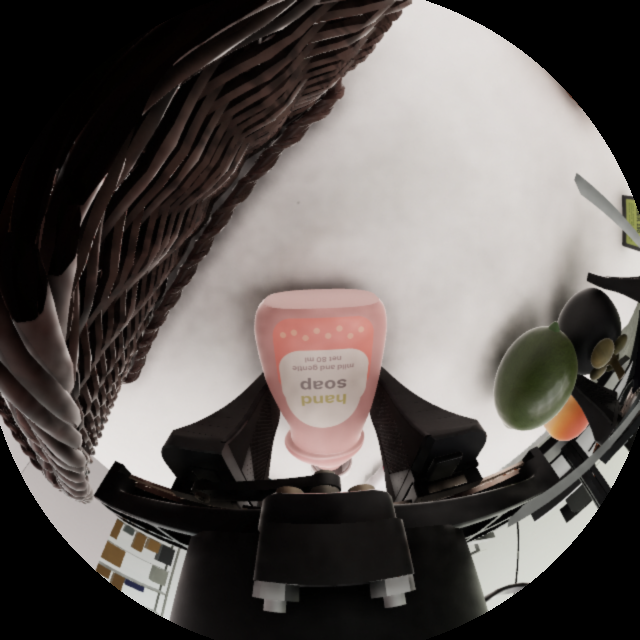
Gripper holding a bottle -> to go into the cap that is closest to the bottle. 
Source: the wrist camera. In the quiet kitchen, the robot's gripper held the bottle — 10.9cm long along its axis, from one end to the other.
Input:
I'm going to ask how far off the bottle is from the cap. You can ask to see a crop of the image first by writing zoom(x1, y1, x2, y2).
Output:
zoom(290, 380, 410, 500)
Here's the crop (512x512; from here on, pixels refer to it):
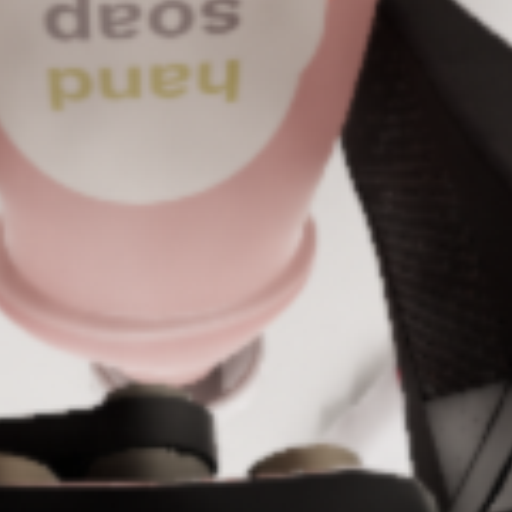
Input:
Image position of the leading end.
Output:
[165, 336]
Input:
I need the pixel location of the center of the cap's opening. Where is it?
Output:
[175, 341]
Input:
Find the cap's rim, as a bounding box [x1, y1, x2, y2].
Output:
[99, 283, 251, 403]
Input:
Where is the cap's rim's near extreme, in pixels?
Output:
[175, 404]
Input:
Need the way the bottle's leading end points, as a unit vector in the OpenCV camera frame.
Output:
[0.02, 0.92, 0.38]
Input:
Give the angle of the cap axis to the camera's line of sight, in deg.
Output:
34
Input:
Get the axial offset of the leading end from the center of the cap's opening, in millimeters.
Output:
3.4
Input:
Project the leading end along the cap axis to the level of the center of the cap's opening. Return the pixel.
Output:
[165, 347]
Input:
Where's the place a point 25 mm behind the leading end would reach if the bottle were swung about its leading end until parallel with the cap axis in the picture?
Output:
[166, 239]
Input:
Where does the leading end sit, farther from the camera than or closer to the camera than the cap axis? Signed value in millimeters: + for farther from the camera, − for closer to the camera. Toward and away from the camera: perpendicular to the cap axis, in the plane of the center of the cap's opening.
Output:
-1.3
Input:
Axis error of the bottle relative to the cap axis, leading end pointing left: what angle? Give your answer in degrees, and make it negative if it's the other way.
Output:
0
